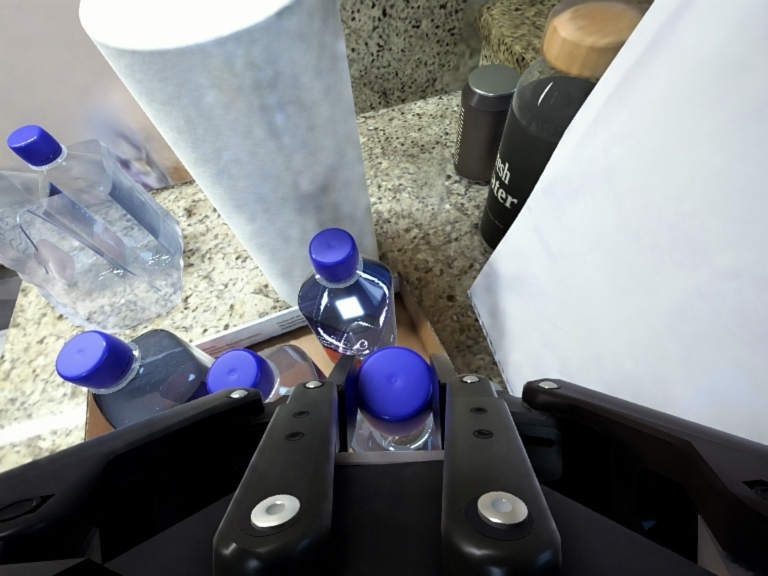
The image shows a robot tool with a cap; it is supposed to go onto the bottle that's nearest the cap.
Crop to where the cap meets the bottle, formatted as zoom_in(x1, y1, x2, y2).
zoom_in(310, 320, 450, 460)
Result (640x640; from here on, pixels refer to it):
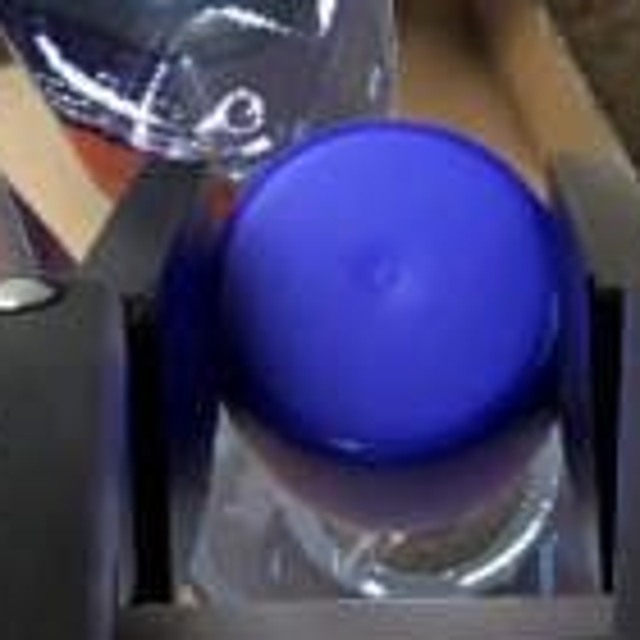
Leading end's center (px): (395,366)
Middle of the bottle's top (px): (409,422)
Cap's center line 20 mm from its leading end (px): (386,284)
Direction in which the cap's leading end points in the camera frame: [0.06, 0.58, 0.81]

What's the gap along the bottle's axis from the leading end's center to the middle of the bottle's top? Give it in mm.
Unclear from nearly end-on: roughly 25 to 44 mm. A look from the side would settle it.
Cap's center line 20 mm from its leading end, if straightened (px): (383,315)
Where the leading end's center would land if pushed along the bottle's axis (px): (408,422)

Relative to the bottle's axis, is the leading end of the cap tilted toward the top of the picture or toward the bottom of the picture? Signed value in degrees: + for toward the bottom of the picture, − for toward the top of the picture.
7

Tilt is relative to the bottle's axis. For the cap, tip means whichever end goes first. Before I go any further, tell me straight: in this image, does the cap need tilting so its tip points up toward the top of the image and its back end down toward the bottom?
Yes
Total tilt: 7 degrees
